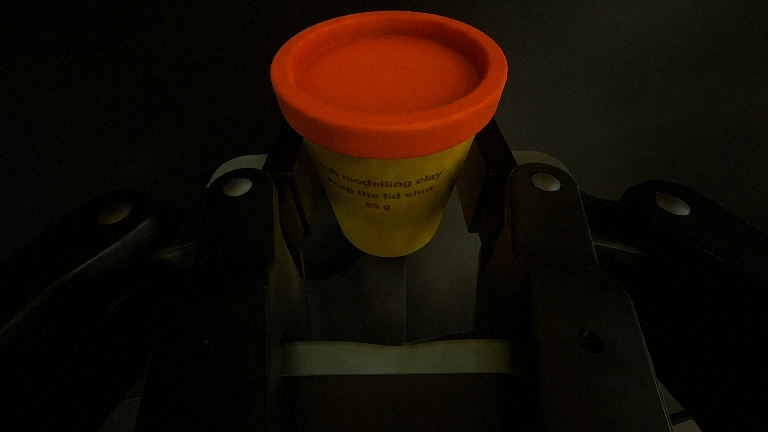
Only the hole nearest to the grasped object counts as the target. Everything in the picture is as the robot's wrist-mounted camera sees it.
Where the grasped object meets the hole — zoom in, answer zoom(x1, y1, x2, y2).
zoom(160, 0, 580, 420)
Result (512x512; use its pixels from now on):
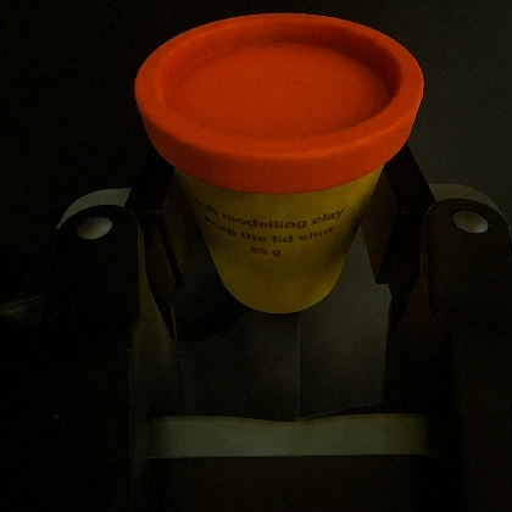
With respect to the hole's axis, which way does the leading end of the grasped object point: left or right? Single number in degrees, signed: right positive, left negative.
-3
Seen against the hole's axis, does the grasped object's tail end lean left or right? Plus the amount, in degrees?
right, 3°
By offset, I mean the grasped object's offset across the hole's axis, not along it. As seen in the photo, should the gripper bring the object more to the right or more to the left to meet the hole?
It should bring it more to the left.
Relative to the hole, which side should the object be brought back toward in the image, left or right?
Left
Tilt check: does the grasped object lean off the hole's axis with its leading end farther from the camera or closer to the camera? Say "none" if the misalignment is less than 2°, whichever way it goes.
closer
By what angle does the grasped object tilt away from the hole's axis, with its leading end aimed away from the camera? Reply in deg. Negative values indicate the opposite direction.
-9
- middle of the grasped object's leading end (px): [279, 257]
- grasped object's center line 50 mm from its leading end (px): [277, 90]
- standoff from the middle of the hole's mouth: 0.0088 m
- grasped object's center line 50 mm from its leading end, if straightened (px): [275, 117]
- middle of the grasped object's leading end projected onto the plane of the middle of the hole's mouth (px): [279, 271]
